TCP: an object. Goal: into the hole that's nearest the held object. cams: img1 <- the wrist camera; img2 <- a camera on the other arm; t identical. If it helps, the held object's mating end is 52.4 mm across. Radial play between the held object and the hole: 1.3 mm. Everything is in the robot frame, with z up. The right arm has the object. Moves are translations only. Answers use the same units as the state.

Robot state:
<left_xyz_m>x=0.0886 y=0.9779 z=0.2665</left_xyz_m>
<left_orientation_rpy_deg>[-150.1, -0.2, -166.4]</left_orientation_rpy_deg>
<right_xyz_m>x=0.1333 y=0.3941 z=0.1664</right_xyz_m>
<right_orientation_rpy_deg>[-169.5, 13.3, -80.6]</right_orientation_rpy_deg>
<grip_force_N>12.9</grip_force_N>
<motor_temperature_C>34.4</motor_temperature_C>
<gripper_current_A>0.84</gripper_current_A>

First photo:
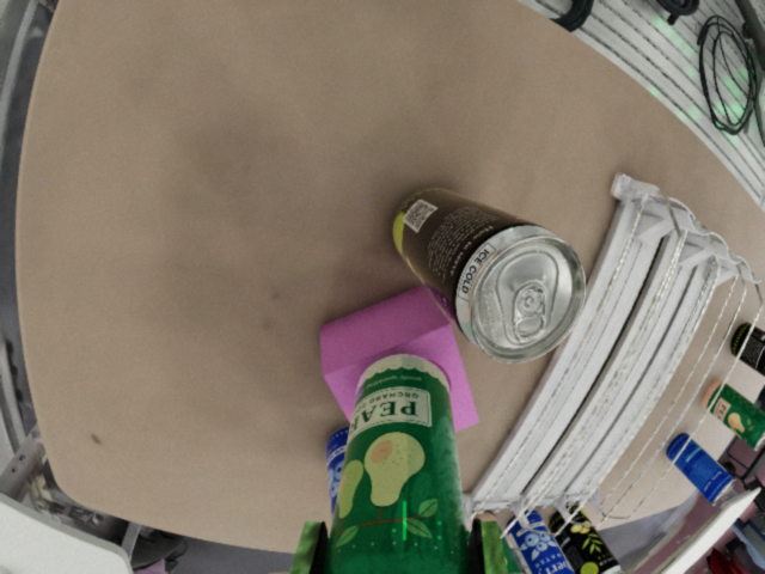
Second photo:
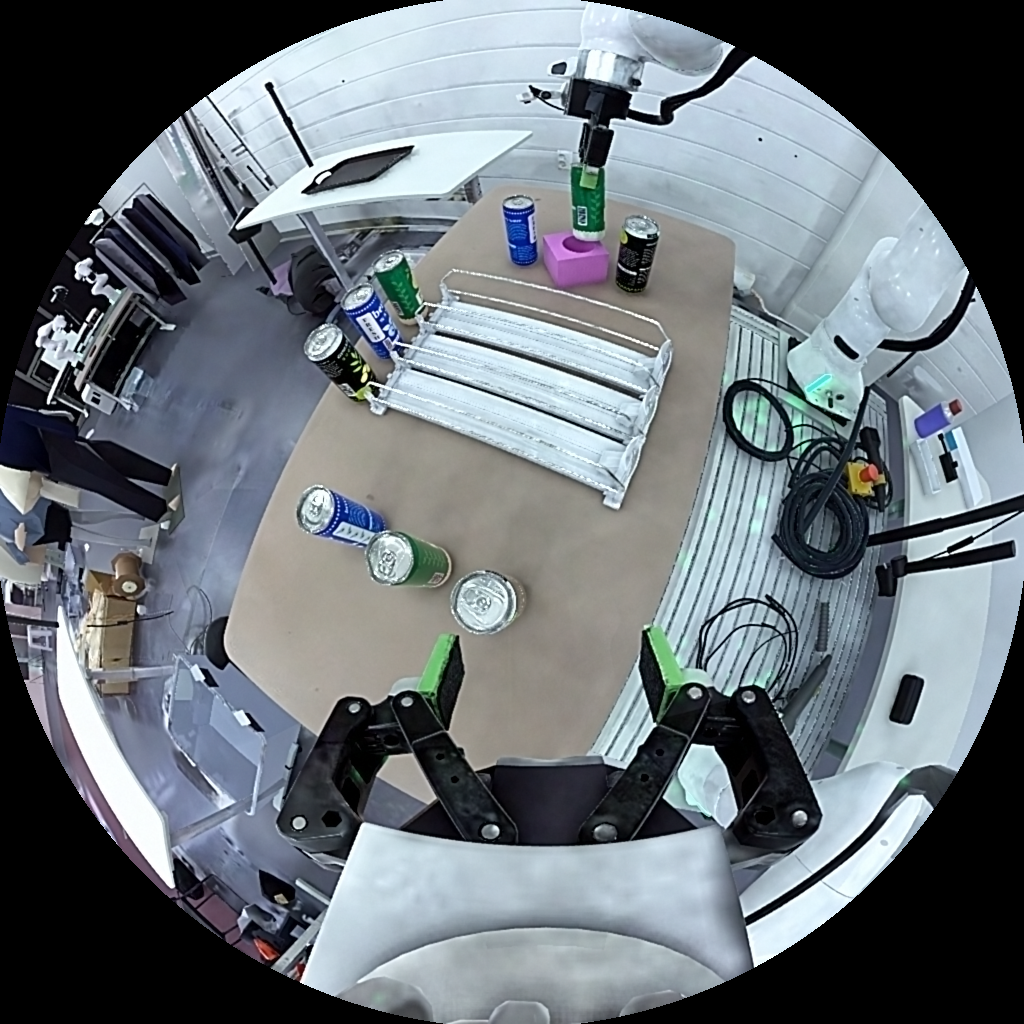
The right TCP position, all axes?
x=0.1333 y=0.3941 z=0.1664
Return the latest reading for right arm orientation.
[-169.5, 13.3, -80.6]
